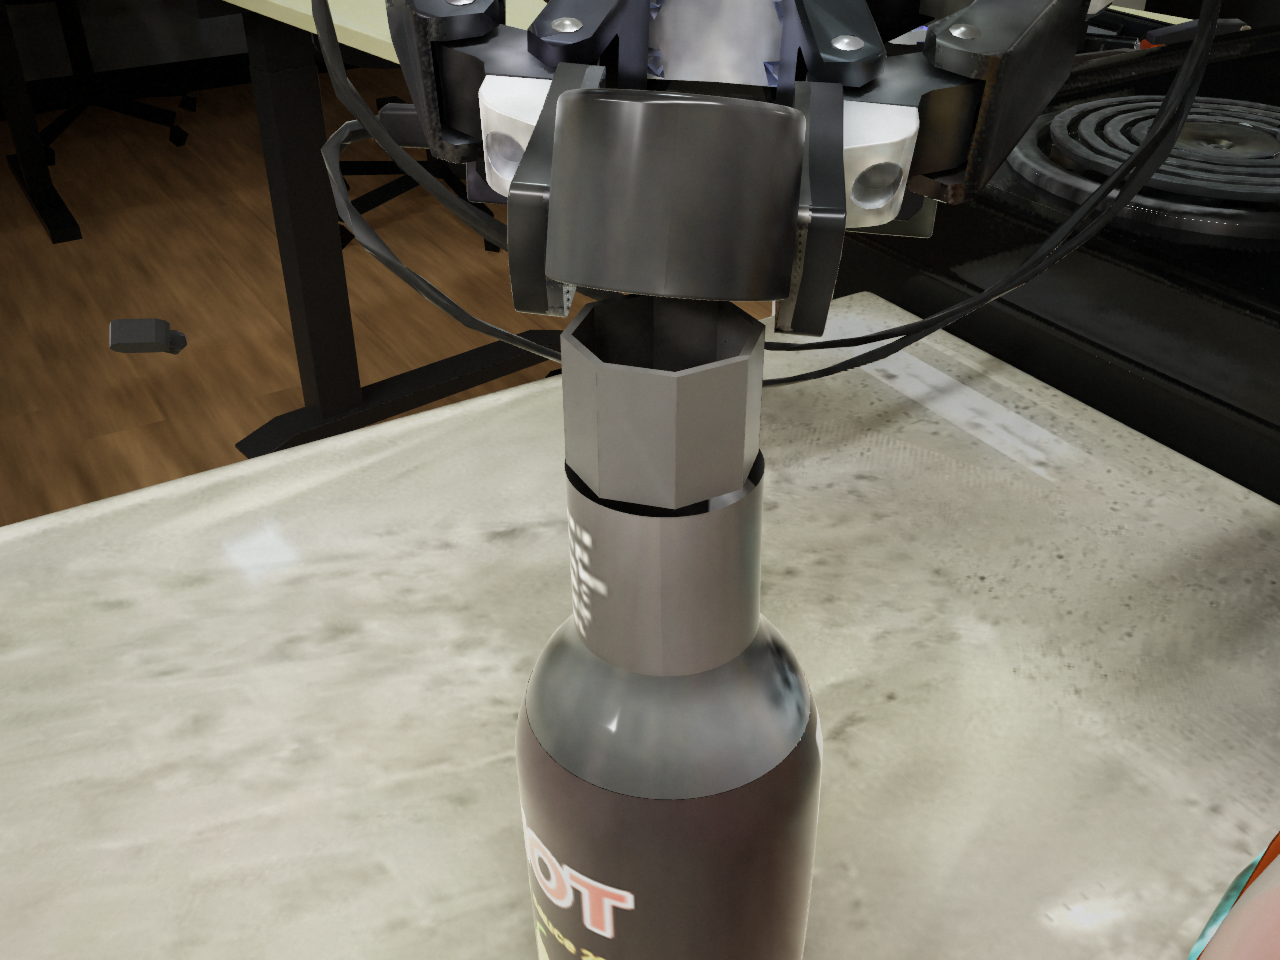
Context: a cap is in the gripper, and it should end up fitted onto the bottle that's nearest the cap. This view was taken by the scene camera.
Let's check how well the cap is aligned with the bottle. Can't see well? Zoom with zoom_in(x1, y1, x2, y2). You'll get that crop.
zoom_in(420, 0, 910, 490)
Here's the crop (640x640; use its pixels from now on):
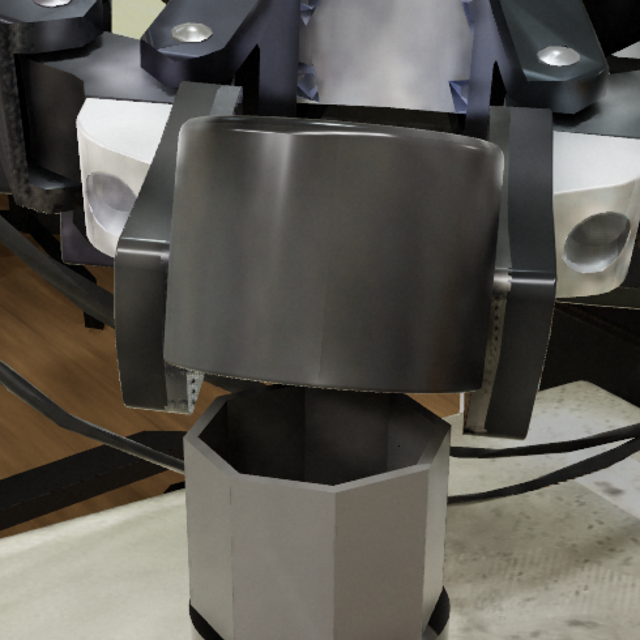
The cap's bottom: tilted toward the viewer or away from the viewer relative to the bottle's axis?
Toward
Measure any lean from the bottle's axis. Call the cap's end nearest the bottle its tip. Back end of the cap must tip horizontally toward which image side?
Left
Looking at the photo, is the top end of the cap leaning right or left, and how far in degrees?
Right, 5°
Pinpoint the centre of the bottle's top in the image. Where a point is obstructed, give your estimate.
(317, 430)
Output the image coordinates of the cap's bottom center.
(322, 375)
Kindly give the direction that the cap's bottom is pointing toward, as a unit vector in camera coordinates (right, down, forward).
[-0.09, 0.97, 0.24]
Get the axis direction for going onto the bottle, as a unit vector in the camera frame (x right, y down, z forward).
[0.00, 0.85, 0.53]
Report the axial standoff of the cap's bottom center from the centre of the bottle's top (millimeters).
6 mm
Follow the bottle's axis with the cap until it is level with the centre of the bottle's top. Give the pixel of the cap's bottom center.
(321, 430)
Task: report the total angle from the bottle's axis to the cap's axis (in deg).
19 degrees
